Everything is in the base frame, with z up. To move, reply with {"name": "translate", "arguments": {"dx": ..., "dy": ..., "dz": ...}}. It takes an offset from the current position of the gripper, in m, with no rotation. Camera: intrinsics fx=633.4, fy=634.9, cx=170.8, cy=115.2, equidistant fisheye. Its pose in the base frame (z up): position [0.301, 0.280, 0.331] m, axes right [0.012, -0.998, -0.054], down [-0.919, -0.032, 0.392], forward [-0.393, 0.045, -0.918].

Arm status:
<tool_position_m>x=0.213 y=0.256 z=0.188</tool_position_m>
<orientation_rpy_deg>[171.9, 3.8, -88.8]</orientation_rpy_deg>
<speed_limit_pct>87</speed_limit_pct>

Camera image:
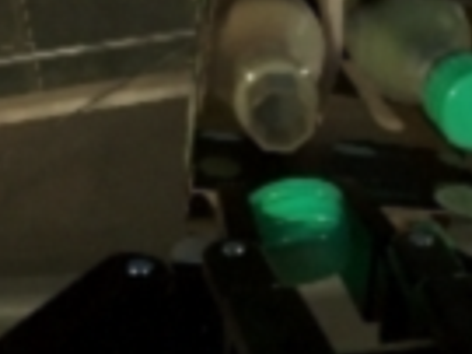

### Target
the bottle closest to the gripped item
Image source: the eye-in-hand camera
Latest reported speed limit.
87%

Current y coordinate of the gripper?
0.256
